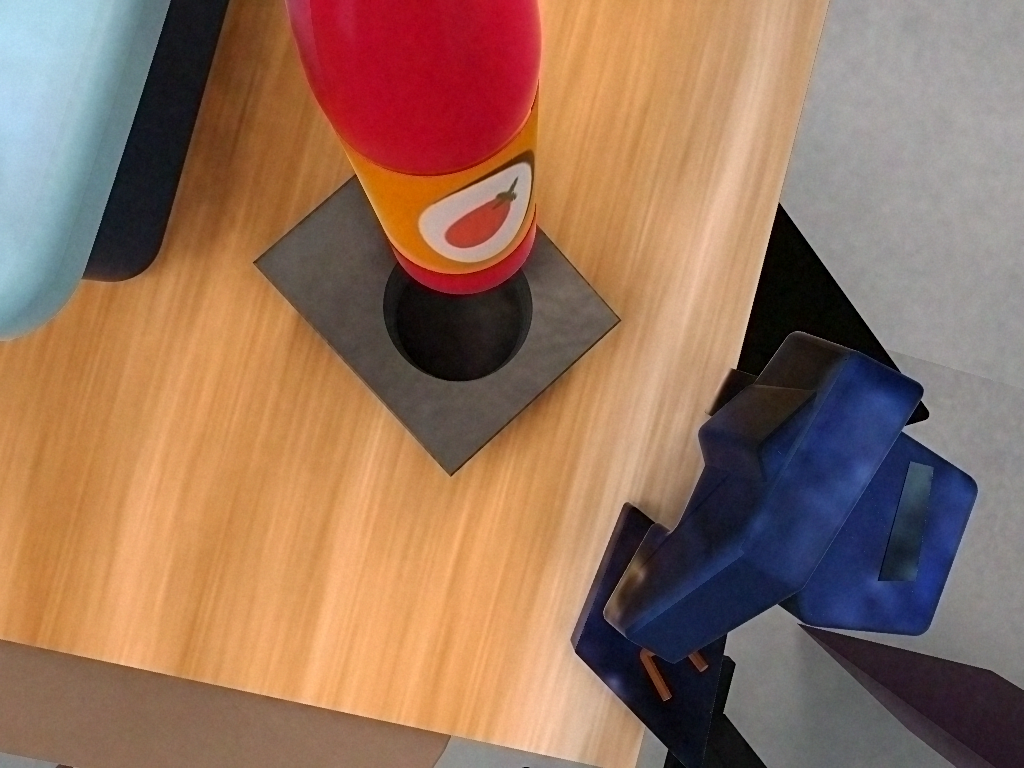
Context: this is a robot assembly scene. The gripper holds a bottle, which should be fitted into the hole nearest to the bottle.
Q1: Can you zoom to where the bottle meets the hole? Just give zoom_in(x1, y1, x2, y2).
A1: zoom_in(270, 0, 840, 570)
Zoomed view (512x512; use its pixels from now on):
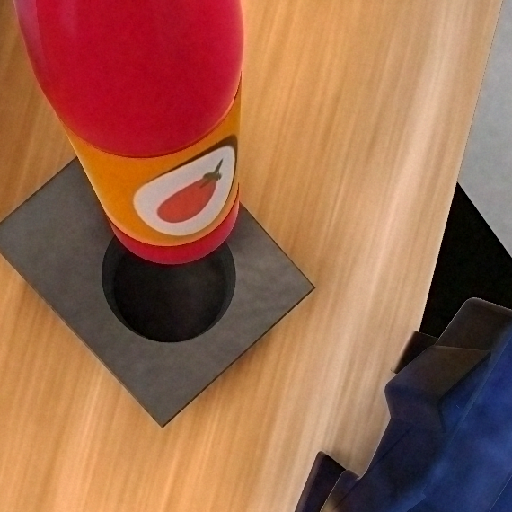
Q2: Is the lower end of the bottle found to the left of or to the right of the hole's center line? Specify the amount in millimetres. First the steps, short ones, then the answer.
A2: Bottom at [173, 205], hole at [169, 275]
Gap along the axis ≈ 10.9 mm
Pushed straight in, it lands at [173, 215]
Its miss has a component of 4.0 px right
Scale that way ≈ 3.66 px/mm
Offset = 4.0 / 3.66 = 1.1 mm
=> Right, 1.1 mm
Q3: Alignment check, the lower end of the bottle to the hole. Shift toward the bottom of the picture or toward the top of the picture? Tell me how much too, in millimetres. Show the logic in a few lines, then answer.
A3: Bottom at [173, 205], hole at [169, 275]
Gap along the axis ≈ 10.9 mm
Pushed straight in, it lands at [173, 215]
Its miss has a component of 60.0 px toward the top of the picture
Scale that way ≈ 3.65 px/mm
Offset = 60.0 / 3.65 = 16.4 mm
=> Down, 16.4 mm
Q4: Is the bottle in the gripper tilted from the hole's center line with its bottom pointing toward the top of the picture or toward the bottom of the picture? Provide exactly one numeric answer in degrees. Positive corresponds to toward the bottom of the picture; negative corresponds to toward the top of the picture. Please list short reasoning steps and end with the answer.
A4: Bottom at [173, 205]
50 mm back along its center line: [141, 57]
If it were straight, that would be at [175, 125]
The difference has a component of 70.9 px toward the top of the picture
At about 6.26 px/mm, that's 70.9 / 6.26 = 11.3 mm
Its rear end leans asin(11.3 / 50) = 13° that way, so its bottom points toward the bottom of the picture
=> +13
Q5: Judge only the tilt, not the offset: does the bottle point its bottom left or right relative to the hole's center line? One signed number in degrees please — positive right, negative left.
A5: +6
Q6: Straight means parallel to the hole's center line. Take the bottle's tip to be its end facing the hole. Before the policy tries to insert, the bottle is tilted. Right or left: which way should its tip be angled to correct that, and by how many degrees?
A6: Left, 6 degrees
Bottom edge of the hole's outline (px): [169, 342]
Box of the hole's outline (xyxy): [101, 208, 235, 342]
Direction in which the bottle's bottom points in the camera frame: [0.02, 0.22, 0.98]
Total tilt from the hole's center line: 15°
